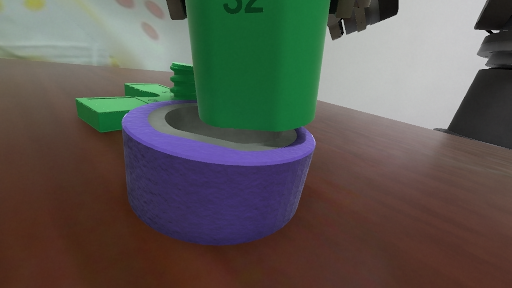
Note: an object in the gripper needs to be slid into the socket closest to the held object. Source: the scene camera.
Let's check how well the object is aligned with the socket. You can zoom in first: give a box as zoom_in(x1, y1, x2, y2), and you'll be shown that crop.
zoom_in(150, 0, 420, 270)
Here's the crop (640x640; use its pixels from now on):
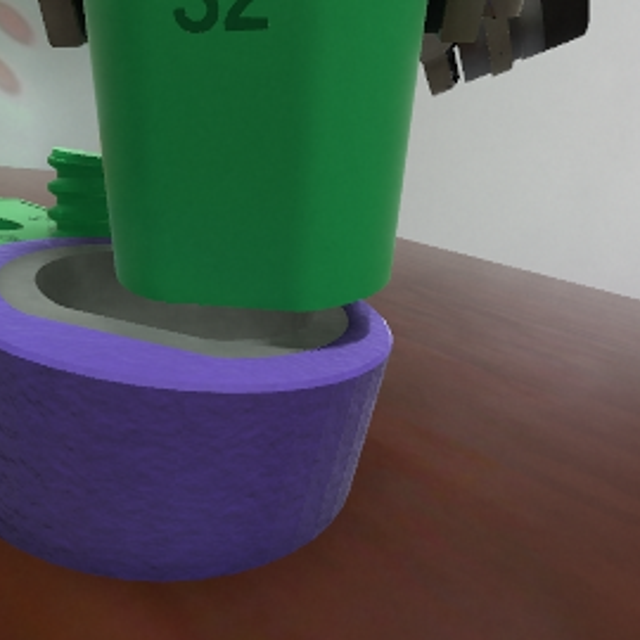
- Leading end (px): (253, 263)
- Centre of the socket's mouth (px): (182, 286)
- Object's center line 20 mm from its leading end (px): (254, 125)
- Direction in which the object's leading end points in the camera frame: [0.00, 0.90, 0.43]
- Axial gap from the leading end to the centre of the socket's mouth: 6 mm
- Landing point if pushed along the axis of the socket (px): (247, 297)

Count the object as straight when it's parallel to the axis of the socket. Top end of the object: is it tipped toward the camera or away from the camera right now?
toward

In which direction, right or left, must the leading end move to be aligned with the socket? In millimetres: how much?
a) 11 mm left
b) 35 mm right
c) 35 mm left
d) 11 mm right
a

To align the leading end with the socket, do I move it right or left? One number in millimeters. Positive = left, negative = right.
11

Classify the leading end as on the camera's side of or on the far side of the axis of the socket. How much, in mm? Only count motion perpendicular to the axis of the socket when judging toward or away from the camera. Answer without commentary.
1 mm to the camera's side
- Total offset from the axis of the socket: 11 mm
